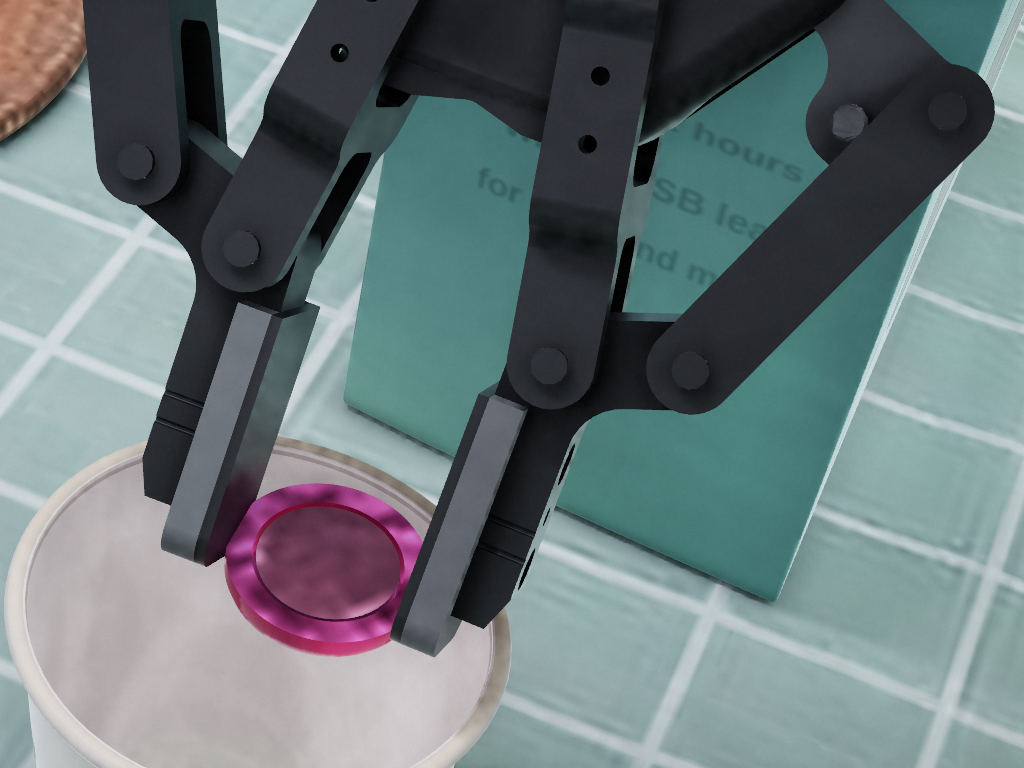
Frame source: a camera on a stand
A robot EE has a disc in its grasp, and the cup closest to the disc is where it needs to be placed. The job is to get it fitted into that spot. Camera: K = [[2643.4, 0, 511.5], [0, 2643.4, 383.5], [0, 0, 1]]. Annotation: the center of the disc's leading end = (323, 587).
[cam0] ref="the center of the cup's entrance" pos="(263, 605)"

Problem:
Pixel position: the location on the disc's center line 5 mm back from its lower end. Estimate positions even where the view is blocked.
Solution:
(327, 565)
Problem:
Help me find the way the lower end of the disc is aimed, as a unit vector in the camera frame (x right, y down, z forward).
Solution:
[-0.18, 0.70, 0.69]
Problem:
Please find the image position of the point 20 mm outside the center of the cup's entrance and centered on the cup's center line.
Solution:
(278, 510)
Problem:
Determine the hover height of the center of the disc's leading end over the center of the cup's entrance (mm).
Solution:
2 mm
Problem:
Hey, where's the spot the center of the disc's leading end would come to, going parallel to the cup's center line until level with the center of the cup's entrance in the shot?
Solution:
(321, 596)
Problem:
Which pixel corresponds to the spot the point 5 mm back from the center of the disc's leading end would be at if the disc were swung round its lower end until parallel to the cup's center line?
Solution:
(327, 564)
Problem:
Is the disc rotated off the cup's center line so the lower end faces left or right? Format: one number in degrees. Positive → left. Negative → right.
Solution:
1
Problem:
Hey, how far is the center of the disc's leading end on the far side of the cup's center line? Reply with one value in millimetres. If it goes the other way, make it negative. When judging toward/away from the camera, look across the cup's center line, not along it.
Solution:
4
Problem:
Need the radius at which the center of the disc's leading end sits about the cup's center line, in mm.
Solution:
9 mm
